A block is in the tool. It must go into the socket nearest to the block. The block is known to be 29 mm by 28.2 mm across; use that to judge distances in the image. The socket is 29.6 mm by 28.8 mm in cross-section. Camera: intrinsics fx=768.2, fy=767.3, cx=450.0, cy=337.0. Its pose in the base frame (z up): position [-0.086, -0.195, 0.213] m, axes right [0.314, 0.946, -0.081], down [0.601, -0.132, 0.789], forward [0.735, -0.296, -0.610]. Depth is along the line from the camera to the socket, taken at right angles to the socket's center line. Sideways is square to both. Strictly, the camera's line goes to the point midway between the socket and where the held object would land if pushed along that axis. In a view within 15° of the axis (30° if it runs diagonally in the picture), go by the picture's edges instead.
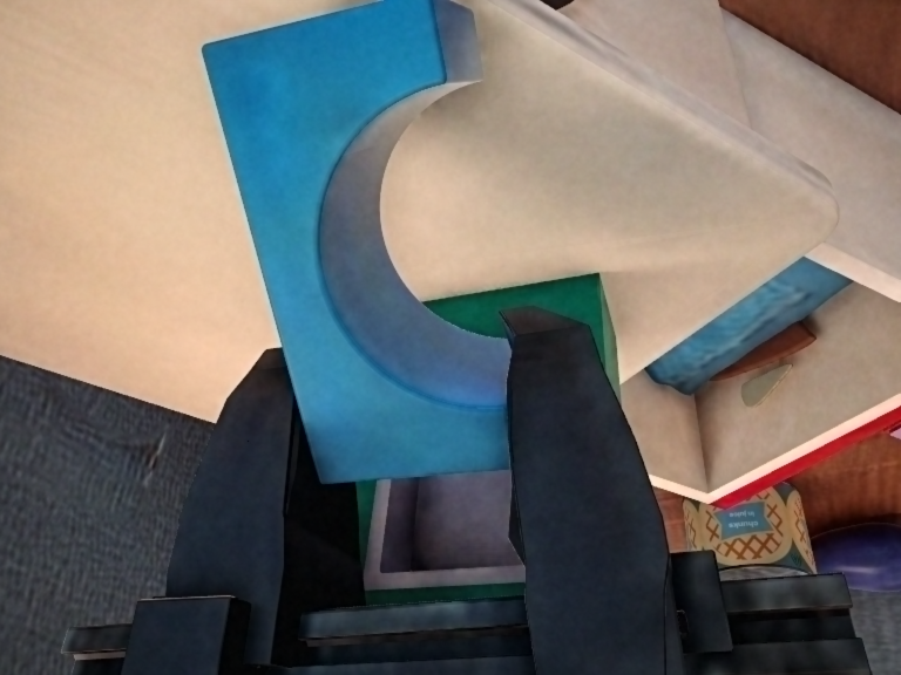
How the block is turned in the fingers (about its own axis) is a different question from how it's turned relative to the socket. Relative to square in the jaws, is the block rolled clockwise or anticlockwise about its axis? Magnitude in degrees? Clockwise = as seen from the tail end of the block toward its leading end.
0°
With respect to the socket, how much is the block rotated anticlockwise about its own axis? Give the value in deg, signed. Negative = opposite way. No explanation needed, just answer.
1
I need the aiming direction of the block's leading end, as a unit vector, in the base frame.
[0.83, -0.03, 0.55]
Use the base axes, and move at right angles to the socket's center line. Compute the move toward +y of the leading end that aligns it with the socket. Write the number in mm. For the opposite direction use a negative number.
-2.5
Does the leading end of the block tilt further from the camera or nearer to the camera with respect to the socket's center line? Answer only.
nearer
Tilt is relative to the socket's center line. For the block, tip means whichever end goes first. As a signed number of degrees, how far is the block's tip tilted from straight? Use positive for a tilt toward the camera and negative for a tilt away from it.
+28°
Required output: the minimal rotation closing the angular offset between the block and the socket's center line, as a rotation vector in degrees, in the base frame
[0, 33, 2]
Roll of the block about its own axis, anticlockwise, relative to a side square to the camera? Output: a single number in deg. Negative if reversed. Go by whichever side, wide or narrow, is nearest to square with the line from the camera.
-18
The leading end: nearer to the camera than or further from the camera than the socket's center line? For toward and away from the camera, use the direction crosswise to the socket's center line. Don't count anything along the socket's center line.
nearer
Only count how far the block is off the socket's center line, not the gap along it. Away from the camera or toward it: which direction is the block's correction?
Away from the camera.
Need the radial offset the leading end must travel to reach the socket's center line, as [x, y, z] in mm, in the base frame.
[0.0, -2.5, -1.8]
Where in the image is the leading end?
[437, 433]
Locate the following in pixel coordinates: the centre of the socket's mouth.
[466, 489]
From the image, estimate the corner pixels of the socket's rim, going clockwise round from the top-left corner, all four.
[397, 429], [547, 411], [548, 563], [379, 573]
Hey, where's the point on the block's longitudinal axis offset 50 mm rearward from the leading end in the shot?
[364, 100]
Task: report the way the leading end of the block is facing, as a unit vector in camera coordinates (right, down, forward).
[0.19, 0.94, 0.29]
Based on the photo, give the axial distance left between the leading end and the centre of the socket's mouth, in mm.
22.2 mm
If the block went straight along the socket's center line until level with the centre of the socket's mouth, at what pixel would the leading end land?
[478, 498]
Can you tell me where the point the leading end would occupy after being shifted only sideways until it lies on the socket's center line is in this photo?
[423, 425]
